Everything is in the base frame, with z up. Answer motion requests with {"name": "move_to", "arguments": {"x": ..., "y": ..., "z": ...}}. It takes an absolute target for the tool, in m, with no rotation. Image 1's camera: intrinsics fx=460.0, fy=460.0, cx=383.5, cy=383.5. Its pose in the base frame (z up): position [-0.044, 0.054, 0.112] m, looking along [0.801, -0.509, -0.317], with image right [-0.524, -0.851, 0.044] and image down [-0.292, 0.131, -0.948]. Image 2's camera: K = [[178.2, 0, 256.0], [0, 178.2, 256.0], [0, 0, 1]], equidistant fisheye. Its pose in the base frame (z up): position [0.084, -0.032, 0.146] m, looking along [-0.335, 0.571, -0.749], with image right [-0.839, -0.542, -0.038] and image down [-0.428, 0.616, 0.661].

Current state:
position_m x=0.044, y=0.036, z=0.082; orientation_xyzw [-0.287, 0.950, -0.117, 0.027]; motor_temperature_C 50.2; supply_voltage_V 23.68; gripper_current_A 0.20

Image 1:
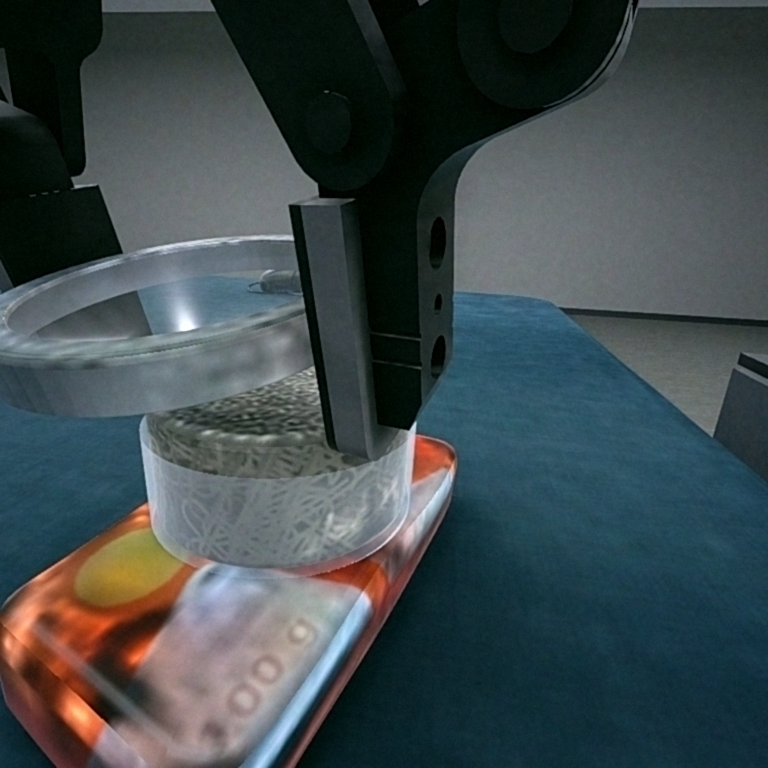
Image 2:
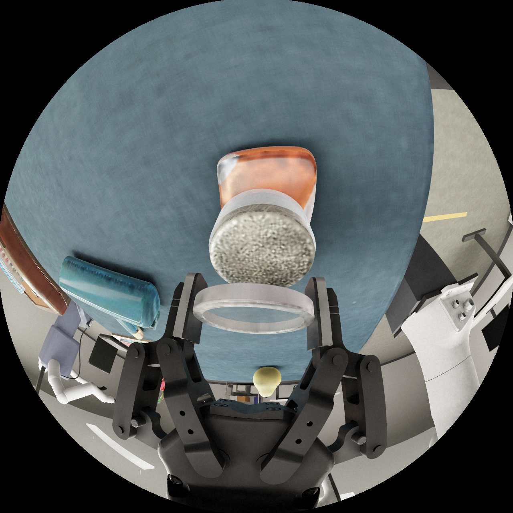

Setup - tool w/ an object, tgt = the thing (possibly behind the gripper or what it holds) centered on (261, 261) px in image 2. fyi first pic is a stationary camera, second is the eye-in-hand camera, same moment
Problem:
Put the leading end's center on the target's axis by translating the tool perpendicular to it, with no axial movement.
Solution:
{"name": "move_to", "arguments": {"x": 0.051, "y": 0.018, "z": 0.082}}

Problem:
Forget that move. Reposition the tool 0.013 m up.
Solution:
{"name": "move_to", "arguments": {"x": 0.044, "y": 0.036, "z": 0.095}}
